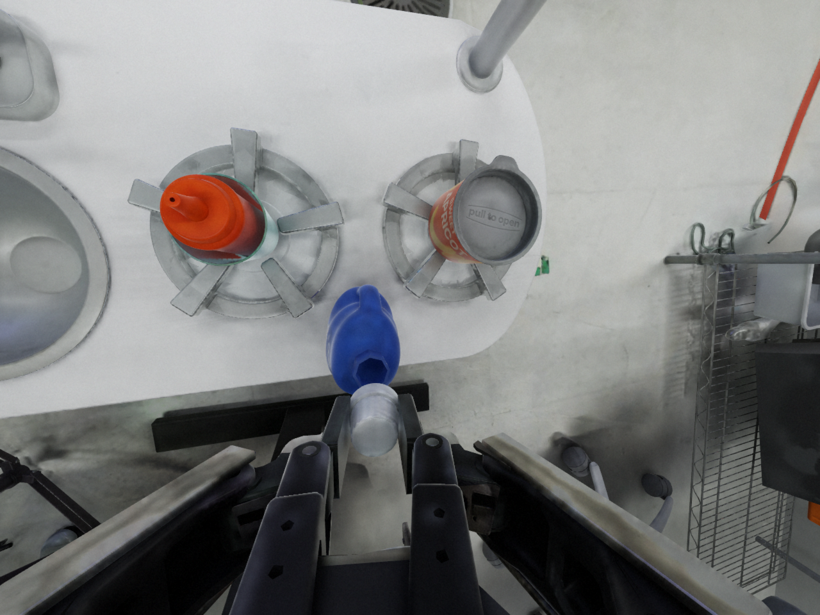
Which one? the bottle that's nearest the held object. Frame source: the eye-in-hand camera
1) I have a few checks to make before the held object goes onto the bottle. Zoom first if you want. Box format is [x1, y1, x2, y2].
[310, 320, 460, 470]
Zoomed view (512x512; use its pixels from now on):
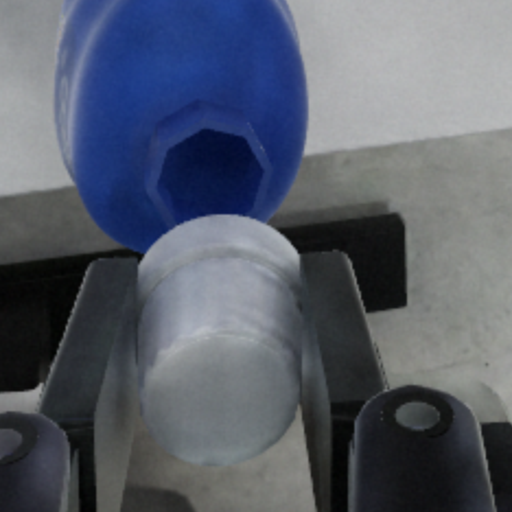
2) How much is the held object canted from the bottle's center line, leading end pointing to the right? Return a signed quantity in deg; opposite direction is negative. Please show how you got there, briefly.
Leading end at [220, 293]
20 mm back along its center line: [220, 381]
If it were straight, that would be at [241, 369]
The difference has a component of 23.8 px to the left
At about 8.46 px/mm, that's 23.8 / 8.46 = 2.8 mm
Its back end leans asin(2.8 / 20) = 8° that way, so its leading end points to the right
Answer: +8
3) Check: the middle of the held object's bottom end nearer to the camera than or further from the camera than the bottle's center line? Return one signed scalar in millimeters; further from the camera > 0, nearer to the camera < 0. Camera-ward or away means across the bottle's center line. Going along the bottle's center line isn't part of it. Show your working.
Leading end at [220, 293], bottle at [211, 180]
Gap along the axis ≈ 15.8 mm
Pushed straight on, it lands at [208, 246]
Its miss has a component of 62.1 px further from the camera
Scale that way ≈ 6.05 px/mm
Offset = 62.1 / 6.05 = 10.3 mm
Answer: +10.3
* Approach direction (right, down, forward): [-0.24, -0.14, 0.96]
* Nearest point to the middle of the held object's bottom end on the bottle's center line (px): [224, 220]
